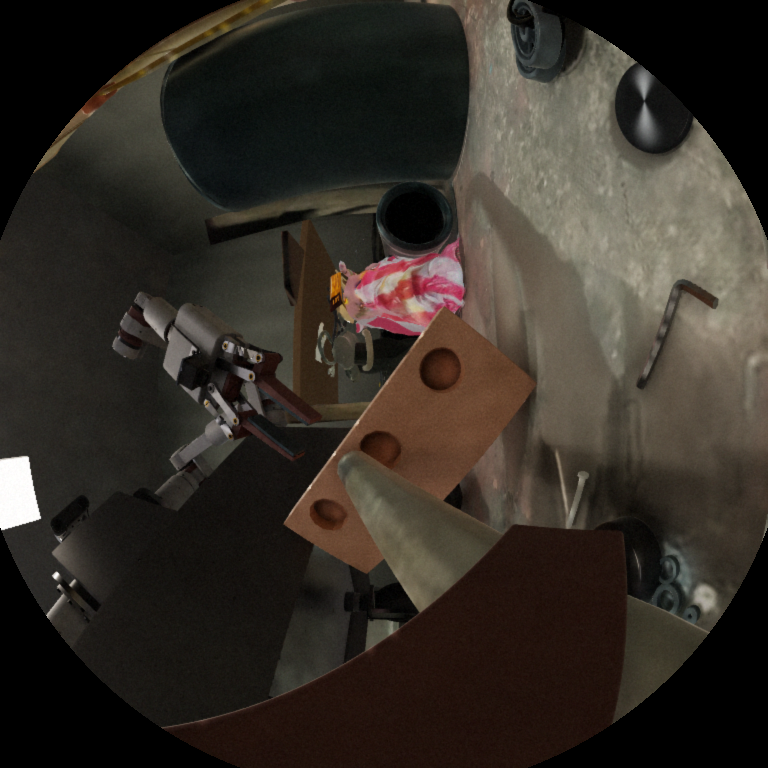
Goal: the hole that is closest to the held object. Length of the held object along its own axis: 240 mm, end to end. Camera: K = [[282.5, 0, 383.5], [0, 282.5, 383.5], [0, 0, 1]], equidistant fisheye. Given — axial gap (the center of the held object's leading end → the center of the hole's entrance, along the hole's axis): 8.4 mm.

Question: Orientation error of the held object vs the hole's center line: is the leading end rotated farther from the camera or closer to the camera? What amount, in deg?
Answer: 17° farther
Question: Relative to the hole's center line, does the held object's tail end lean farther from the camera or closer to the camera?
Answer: closer
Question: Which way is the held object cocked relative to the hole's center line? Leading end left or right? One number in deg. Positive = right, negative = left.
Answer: -15
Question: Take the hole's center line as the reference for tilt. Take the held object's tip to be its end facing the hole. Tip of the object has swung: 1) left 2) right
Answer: 1
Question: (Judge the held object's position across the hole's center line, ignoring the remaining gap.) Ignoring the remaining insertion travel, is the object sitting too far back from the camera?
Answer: Yes.
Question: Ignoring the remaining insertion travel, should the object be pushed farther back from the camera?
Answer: No.
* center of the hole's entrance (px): (379, 451)
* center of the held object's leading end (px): (355, 468)
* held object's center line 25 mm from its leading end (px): (362, 476)
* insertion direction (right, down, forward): [0.05, -0.14, 0.99]
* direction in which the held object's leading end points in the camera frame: [-0.27, 0.06, 0.96]
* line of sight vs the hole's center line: 22°
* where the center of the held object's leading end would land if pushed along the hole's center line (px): (357, 463)
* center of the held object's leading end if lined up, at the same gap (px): (379, 456)
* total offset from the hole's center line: 2.0 cm
